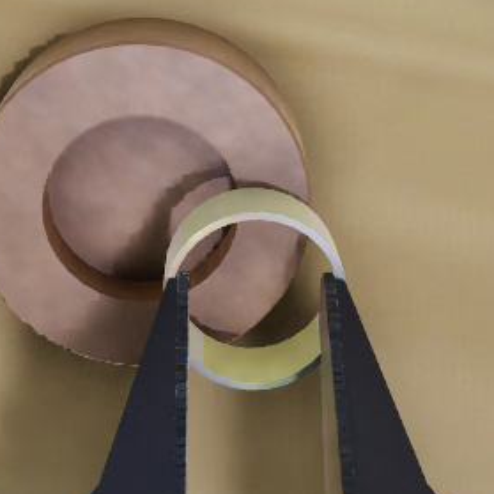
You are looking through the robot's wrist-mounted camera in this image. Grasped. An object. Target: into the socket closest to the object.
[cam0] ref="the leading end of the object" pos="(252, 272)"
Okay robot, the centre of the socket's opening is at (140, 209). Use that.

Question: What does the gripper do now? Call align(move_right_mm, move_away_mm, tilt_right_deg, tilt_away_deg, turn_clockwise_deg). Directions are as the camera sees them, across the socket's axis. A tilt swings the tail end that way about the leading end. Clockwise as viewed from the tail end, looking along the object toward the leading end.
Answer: align(-12.8, -5.7, -1, 4, 0)
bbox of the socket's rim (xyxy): [42, 114, 238, 301]
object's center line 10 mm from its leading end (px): (255, 299)
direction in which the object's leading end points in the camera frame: [-0.06, -0.21, 0.98]
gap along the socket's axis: 0.3 cm
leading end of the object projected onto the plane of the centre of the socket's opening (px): (251, 261)
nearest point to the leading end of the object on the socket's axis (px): (139, 219)
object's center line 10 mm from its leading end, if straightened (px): (254, 305)
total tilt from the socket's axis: 4°
